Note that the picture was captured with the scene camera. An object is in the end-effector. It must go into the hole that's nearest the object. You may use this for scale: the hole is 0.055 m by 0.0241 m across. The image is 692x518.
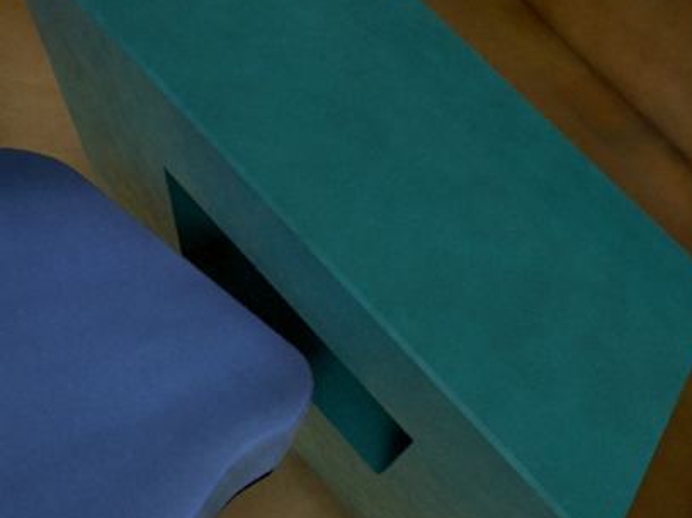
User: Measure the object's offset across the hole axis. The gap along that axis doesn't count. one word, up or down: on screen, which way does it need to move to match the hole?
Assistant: down
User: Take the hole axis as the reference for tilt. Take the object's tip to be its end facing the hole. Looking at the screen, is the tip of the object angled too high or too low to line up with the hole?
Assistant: Too high
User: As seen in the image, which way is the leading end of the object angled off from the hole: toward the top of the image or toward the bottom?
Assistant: top
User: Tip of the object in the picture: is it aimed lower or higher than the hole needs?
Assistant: higher
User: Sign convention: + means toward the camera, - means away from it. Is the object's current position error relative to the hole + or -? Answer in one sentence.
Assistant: The error is -.
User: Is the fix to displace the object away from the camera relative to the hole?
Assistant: No
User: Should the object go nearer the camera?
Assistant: Yes
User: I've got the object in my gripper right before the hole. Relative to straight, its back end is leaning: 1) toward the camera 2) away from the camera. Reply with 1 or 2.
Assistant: 1
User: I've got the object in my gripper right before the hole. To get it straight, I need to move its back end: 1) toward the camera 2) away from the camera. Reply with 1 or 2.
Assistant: 2
